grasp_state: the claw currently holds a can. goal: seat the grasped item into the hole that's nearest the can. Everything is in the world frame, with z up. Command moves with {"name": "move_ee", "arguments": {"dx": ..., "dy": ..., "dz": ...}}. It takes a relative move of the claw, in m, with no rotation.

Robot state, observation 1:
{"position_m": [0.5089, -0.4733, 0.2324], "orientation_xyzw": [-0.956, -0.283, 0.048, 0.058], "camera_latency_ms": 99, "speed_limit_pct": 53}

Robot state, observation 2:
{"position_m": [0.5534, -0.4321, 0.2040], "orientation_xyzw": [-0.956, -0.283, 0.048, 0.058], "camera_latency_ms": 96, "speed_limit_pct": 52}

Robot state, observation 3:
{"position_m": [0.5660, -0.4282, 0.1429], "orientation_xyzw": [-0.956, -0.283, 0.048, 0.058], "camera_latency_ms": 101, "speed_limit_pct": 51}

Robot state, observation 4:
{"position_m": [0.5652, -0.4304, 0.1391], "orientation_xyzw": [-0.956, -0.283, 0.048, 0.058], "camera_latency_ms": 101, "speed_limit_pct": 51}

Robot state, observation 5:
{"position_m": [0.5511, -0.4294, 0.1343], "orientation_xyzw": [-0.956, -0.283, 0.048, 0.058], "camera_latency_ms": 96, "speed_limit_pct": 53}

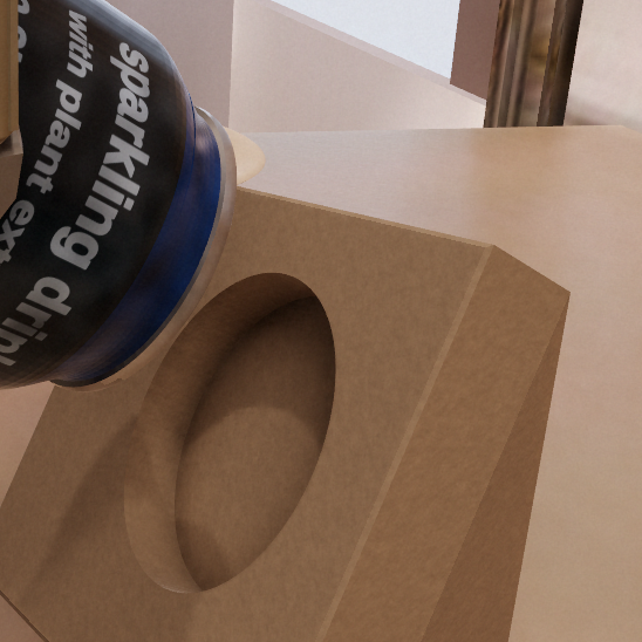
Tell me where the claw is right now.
[0.5511, -0.4294, 0.1343]
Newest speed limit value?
53%
